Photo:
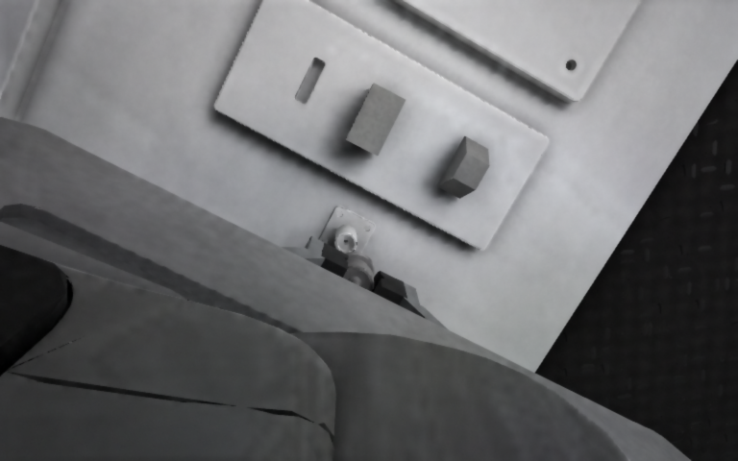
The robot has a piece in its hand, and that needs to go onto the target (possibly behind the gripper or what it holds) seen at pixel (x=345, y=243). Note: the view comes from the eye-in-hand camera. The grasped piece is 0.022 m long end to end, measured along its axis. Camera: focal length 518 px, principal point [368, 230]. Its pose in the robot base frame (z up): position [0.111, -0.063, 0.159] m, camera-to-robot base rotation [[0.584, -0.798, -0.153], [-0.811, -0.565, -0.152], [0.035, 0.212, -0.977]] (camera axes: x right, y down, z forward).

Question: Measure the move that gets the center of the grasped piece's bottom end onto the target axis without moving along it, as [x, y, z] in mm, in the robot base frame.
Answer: [6.0, 8.2, 0.0]
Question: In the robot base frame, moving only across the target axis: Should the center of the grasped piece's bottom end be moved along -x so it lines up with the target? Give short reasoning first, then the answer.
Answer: Move right ≈ -3.2 mm, along [0.58, -0.82, 0.00]
Move farther from the camera ≈ -9.6 mm, along [-0.82, -0.58, 0.00]
x: -3.2 × 0.58 + -9.6 × -0.82 = 6.0 mm
So: no
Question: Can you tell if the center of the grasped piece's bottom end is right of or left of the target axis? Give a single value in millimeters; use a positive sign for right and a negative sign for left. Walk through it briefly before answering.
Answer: Leading end at [354, 269], target at [345, 243]
Gap along the axis ≈ 1.4 mm
Pushed straight on, it lands at [354, 268]
Its miss has a component of 8.6 px right
Scale that way ≈ 2.69 px/mm
Offset = 8.6 / 2.69 = 3.2 mm
So: 3.2
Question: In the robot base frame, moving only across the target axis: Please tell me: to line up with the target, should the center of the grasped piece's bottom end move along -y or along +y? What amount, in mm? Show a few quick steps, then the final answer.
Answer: Move right ≈ -3.2 mm, along [0.58, -0.82, 0.00]
Move farther from the camera ≈ -9.6 mm, along [-0.82, -0.58, 0.00]
y: -3.2 × -0.82 + -9.6 × -0.58 = 8.2 mm
So: 8.2 mm +y
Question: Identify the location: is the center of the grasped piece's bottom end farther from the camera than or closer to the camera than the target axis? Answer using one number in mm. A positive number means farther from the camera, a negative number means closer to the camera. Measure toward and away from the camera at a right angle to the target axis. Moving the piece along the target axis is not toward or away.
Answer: 9.6
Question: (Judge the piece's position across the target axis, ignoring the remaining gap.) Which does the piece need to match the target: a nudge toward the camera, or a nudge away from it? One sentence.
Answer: It needs a nudge toward the camera.
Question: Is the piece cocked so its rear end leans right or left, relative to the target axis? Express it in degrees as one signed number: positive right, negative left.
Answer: -1
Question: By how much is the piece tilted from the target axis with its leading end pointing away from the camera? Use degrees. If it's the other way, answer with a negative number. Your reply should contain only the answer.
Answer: -4
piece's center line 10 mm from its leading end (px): [354, 279]
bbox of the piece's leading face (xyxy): [334, 250, 374, 288]
